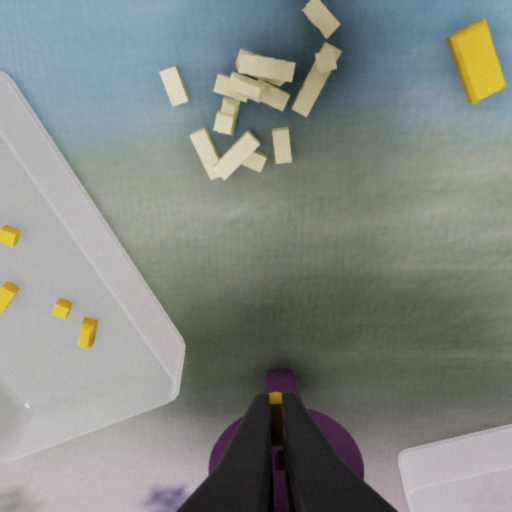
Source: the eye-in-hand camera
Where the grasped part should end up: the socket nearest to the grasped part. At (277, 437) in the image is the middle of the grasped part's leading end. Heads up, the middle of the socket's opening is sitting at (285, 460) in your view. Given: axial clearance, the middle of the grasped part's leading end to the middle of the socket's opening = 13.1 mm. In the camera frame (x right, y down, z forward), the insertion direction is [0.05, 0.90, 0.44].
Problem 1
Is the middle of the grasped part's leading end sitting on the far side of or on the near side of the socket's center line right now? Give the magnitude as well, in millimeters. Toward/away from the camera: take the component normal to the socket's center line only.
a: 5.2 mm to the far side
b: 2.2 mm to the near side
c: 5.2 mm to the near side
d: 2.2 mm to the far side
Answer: c

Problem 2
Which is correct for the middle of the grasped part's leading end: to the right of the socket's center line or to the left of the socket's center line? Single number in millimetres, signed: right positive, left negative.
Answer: -1.8

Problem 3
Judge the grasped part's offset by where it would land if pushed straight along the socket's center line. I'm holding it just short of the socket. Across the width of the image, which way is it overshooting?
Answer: To the left.

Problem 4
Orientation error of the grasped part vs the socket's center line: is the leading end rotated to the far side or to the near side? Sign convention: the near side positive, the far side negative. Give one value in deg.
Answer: 1

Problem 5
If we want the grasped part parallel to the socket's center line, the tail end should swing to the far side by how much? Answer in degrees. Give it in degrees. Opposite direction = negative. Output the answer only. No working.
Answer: -1

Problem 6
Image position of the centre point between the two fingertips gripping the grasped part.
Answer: (276, 414)

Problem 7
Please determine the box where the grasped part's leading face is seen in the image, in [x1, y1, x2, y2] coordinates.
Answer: [268, 430, 286, 446]

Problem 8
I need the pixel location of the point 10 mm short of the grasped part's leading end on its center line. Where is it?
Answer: (275, 403)

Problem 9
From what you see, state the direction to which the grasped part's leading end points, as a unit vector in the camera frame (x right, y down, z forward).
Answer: [0.05, 0.90, 0.42]

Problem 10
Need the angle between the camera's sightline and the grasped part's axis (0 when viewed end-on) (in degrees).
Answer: 44

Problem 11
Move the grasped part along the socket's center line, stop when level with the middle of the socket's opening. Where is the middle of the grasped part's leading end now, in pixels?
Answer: (278, 477)

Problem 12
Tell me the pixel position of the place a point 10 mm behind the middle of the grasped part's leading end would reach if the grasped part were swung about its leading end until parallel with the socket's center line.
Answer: (275, 404)

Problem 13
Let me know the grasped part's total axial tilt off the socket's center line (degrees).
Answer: 1
